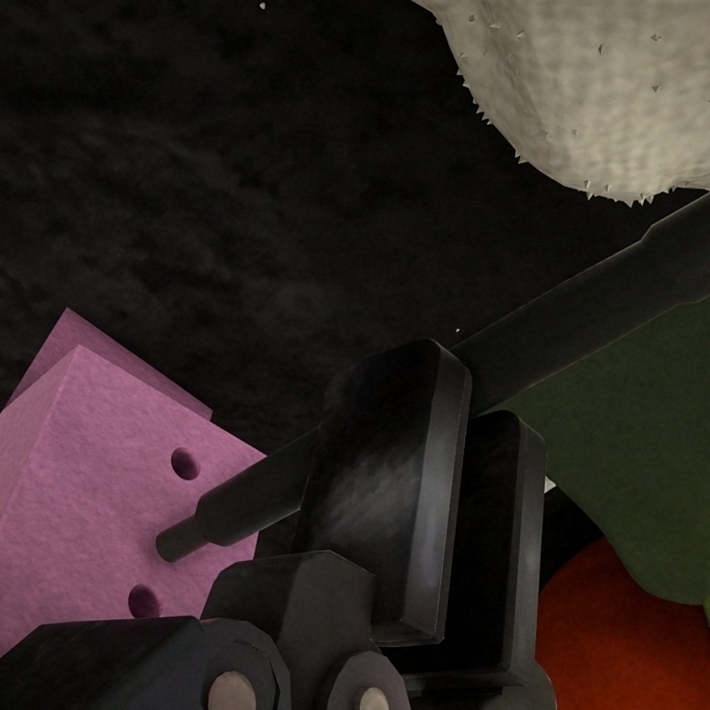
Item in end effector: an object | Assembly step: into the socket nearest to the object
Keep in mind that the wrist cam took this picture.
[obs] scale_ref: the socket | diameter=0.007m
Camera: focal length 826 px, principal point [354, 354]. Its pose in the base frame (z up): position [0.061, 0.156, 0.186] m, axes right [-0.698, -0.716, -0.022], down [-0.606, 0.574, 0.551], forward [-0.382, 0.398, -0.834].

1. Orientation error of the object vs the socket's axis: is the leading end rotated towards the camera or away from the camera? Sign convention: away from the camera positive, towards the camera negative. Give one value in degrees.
-8
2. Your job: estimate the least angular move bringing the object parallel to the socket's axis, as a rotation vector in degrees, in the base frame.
[-8, 1, 4]
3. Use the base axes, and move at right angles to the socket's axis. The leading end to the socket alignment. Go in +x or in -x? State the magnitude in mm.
-x, 2.5 mm
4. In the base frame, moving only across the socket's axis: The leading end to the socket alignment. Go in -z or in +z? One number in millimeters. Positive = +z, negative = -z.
8.0
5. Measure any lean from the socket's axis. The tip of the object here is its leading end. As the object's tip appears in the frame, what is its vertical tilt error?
Tip tilted down
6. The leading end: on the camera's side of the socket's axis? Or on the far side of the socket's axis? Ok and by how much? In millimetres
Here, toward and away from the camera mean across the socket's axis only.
Far side, 5.0 mm
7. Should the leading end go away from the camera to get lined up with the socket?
No
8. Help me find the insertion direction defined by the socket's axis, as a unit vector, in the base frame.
[0.00, 0.97, -0.24]
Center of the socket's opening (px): [146, 602]
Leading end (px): [169, 546]
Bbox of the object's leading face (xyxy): [155, 530, 182, 563]
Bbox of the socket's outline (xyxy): [128, 582, 163, 623]
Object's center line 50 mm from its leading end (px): [387, 424]
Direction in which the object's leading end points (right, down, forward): [-0.75, 0.47, 0.46]
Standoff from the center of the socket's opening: 5.6 mm
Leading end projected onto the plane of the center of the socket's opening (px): [151, 555]
